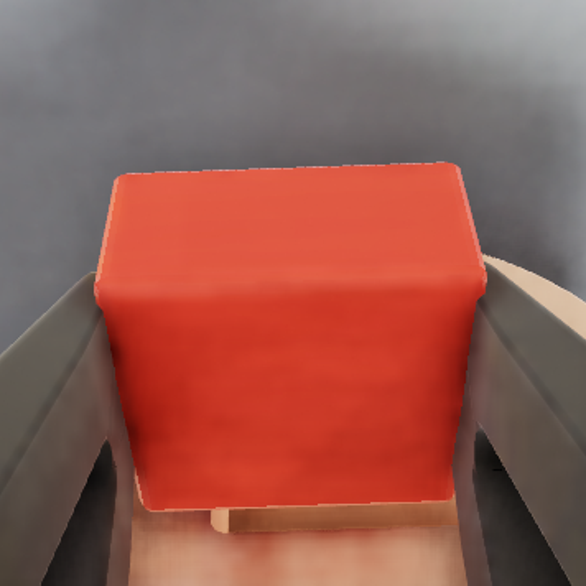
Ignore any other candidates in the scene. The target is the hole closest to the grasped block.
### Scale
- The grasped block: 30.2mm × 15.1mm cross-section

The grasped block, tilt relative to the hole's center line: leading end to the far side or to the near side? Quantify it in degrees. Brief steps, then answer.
If it were straight, the grasped block would be seen about 37° from end-on
It's seen about 38° from end-on
Its rear end leans 38 - 37 = 1° to the far side, so its leading end points to the near side
=> 1° to the near side
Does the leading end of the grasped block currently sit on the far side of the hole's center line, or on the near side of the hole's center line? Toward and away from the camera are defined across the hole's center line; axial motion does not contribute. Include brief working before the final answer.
Leading end at (296, 448), hole at (366, 455)
Gap along the axis ≈ 5.3 mm
Pushed straight in, it lands at (298, 479)
Its miss has a component of 23.6 px to the near side
Scale that way ≈ 7.88 px/mm
Offset = 23.6 / 7.88 = 3.0 mm
=> Near side
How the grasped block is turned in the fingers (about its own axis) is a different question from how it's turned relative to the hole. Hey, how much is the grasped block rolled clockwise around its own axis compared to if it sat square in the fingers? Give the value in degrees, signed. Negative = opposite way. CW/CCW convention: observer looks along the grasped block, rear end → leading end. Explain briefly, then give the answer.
Across its leading end, its midline runs from (147, 453) to (446, 443)
Square in the fingers, that would run from (147, 455) to (445, 442)
So it's rolled about 1° clockwise
=> 1
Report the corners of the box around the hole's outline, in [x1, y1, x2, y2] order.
[210, 386, 537, 533]
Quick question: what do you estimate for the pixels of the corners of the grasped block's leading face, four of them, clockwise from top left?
(154, 396), (436, 387), (457, 507), (140, 517)
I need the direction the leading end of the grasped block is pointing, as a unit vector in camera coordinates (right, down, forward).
[0.03, 0.75, 0.66]
